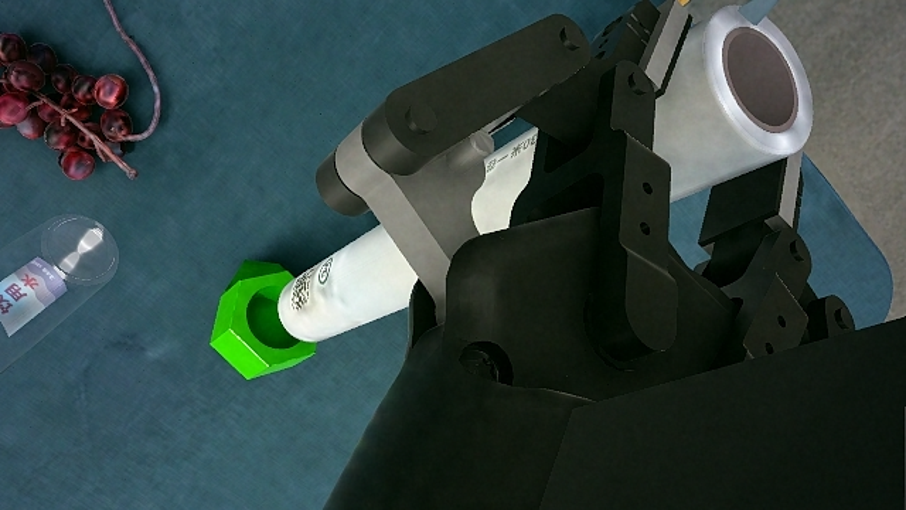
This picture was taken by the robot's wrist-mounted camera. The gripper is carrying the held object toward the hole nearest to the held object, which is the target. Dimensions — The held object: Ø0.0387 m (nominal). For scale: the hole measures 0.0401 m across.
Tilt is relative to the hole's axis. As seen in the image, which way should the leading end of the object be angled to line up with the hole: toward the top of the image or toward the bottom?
bottom
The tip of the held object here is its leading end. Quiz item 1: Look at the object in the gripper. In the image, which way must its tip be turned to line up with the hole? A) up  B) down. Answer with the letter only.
B
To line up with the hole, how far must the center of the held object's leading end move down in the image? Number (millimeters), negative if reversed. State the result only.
-4.2
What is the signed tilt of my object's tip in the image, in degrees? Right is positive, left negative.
3.9°
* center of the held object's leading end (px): (310, 308)
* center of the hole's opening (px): (278, 316)
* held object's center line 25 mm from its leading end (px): (326, 300)
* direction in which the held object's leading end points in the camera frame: [-0.51, 0.24, 0.83]
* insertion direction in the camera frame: [-0.57, 0.35, 0.74]
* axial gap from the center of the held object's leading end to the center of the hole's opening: 34.0 mm
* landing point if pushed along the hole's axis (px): (286, 325)
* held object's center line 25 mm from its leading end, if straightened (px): (330, 295)
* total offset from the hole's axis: 6.9 mm
